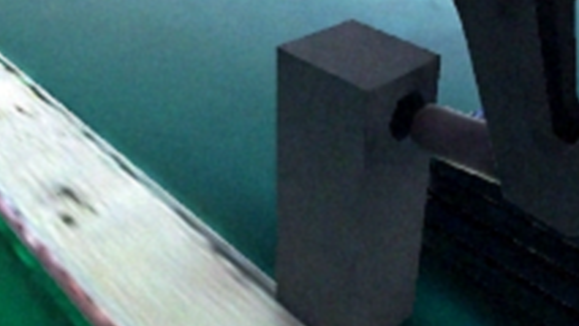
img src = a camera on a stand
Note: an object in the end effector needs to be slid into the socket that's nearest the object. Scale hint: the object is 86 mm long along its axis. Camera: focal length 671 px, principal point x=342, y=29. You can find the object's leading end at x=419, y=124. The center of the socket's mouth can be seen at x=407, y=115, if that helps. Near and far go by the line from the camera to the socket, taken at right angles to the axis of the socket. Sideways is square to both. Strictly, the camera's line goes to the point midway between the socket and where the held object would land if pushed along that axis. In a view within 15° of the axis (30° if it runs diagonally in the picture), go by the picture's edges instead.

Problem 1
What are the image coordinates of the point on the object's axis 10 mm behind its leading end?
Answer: x=460, y=139

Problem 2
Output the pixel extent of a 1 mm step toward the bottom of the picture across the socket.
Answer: 4.8

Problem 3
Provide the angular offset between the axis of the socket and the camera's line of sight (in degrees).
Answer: 59

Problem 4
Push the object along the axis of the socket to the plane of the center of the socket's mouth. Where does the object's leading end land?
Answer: x=406, y=117

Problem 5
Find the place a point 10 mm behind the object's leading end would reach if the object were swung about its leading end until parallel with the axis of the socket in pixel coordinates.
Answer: x=459, y=144

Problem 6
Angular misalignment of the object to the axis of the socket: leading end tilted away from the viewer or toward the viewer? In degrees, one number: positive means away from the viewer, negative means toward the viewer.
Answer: +3

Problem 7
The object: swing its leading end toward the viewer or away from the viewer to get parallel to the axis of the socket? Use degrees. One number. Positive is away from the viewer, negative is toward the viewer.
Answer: -3

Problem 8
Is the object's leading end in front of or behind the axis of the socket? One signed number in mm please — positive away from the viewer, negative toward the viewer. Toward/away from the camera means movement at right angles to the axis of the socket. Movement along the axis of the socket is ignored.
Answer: 0

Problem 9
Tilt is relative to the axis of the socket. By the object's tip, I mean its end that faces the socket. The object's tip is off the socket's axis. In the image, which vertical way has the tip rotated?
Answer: Down

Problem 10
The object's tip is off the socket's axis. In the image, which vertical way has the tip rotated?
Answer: Down
